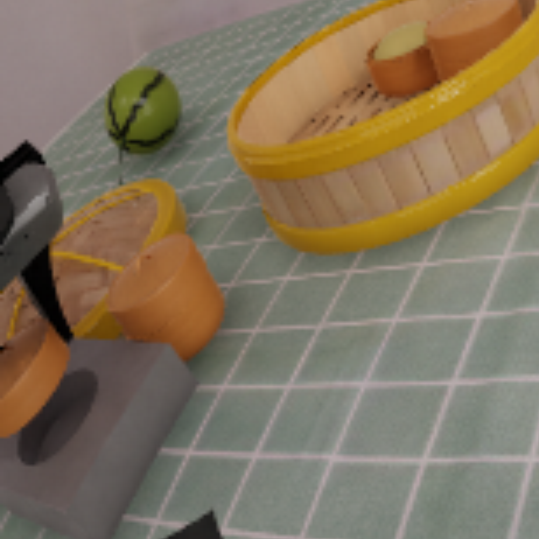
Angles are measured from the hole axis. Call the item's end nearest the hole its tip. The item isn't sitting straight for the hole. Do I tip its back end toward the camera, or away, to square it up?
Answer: Toward
